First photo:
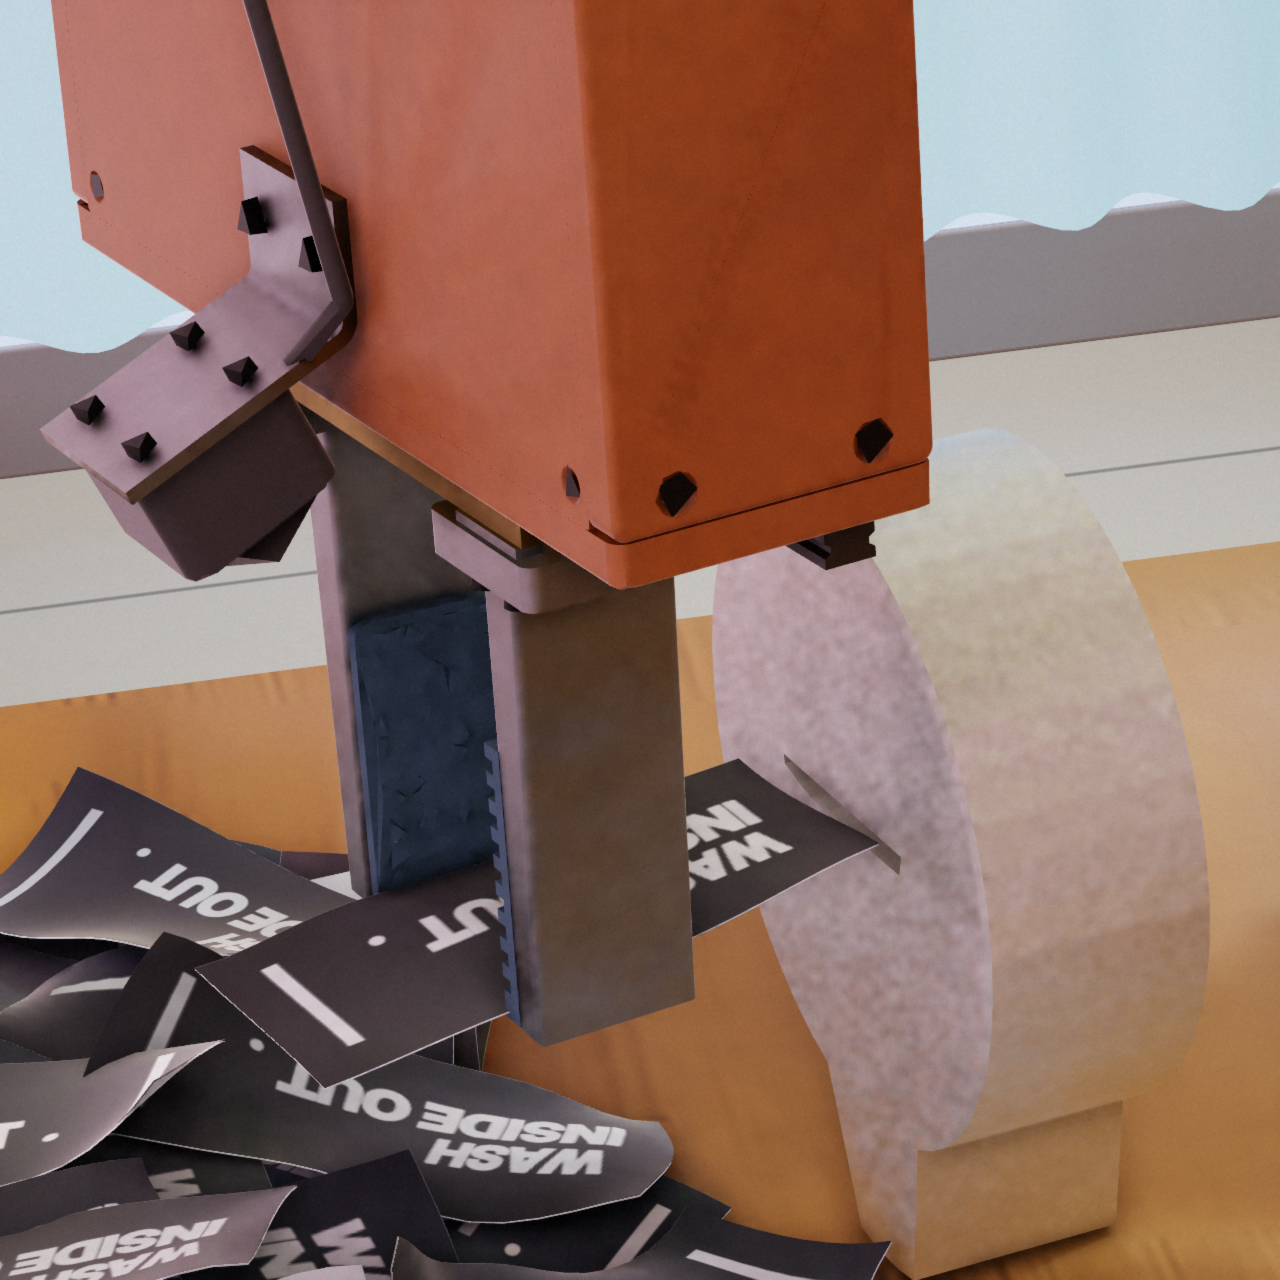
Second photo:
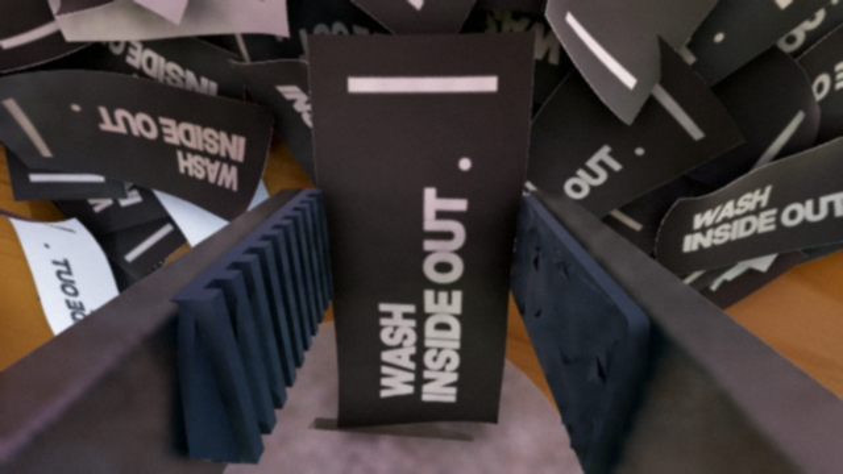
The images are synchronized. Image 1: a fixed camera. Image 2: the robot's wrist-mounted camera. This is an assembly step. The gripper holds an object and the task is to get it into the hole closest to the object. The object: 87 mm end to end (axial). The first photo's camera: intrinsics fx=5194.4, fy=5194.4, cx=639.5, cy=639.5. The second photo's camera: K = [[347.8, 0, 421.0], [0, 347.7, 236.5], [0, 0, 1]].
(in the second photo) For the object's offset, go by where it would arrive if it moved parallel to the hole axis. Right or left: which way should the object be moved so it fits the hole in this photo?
left
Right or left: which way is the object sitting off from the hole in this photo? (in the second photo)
right
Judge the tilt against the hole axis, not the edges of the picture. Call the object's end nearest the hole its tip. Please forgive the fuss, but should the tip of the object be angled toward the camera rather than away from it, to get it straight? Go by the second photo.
No
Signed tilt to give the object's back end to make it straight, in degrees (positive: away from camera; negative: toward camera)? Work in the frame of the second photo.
-3.7°
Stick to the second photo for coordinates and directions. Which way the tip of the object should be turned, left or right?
It should be turned to the left.
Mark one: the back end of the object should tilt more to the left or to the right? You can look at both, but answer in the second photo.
right
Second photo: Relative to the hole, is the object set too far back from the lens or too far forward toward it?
Too far back from the lens, 1 mm.
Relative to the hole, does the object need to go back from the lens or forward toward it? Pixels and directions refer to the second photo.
Forward toward the lens, 1 mm.
